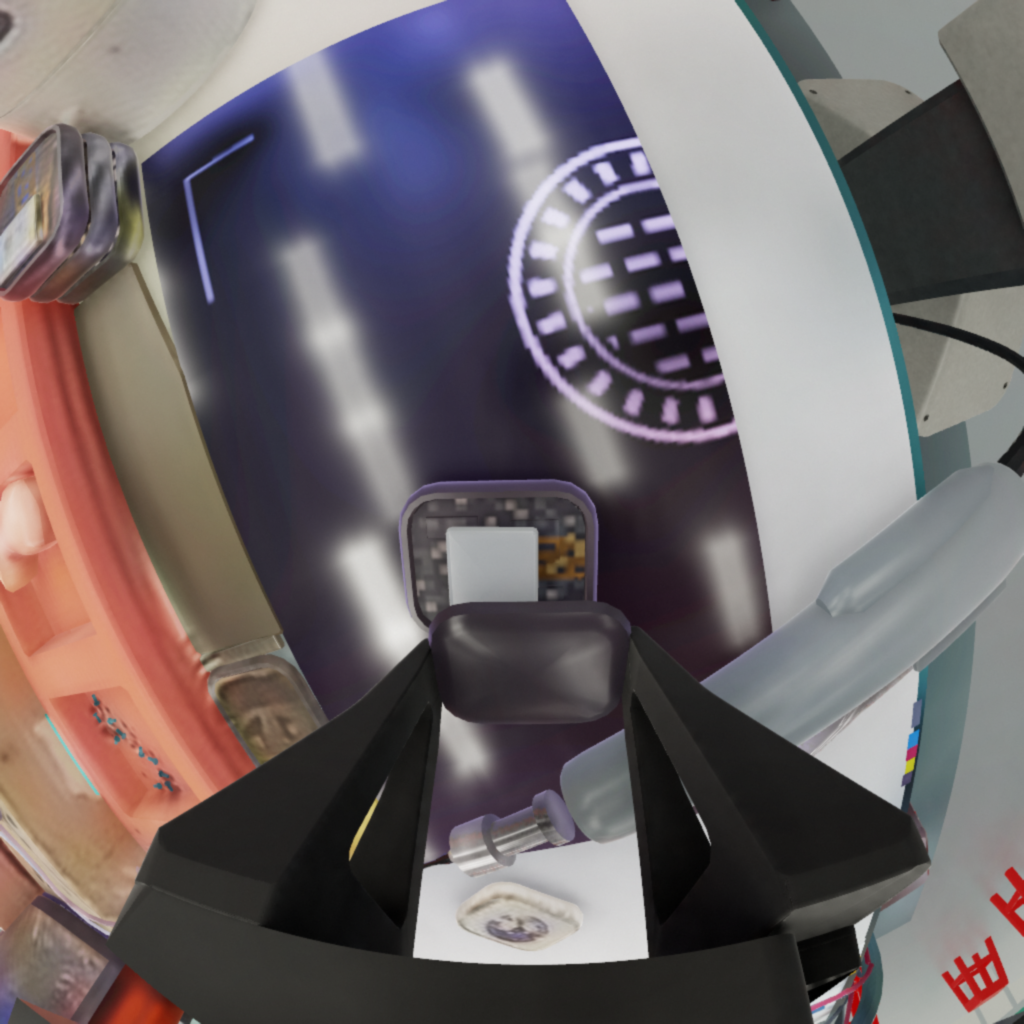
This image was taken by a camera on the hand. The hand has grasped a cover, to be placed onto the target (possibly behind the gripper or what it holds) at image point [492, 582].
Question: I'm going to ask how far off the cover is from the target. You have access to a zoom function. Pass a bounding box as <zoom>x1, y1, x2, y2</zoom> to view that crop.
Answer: <zoom>260, 380, 670, 790</zoom>
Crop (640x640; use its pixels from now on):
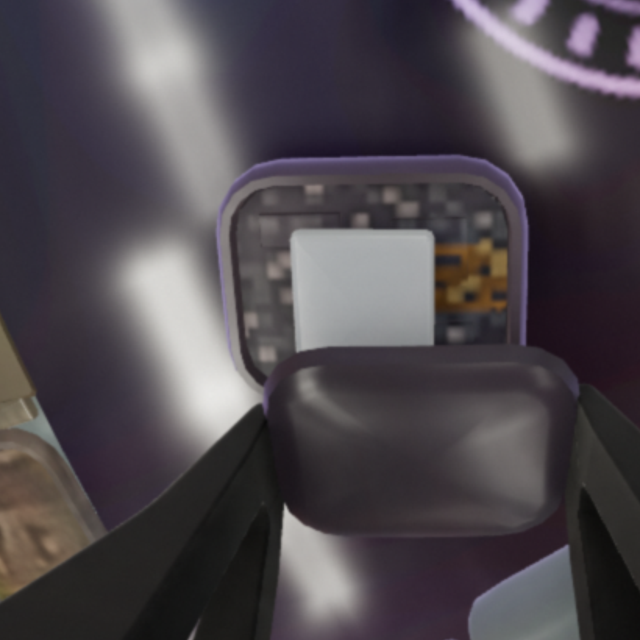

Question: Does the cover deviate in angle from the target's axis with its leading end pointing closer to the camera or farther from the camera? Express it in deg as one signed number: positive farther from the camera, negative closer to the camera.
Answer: -13

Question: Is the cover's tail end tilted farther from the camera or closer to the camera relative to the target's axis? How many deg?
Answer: 13 degrees farther

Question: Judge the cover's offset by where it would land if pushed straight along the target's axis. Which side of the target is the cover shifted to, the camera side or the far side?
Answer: The far side, 15.7 mm.

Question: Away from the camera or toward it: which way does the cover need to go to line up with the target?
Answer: toward

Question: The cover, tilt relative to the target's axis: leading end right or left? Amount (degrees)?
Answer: 3 degrees left

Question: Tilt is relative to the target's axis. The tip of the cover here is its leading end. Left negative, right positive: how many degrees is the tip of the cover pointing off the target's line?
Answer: -3°

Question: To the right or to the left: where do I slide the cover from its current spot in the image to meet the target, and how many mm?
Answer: To the left, 10.6 mm

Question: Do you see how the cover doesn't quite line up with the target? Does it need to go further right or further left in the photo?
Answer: It needs to go further left.
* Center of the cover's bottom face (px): (422, 443)
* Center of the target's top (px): (362, 316)
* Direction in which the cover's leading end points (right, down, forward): [0.03, -0.45, 0.89]
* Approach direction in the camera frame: [0.06, -0.24, 0.97]
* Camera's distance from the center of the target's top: 11.1 cm
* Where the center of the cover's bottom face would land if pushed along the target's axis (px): (423, 422)
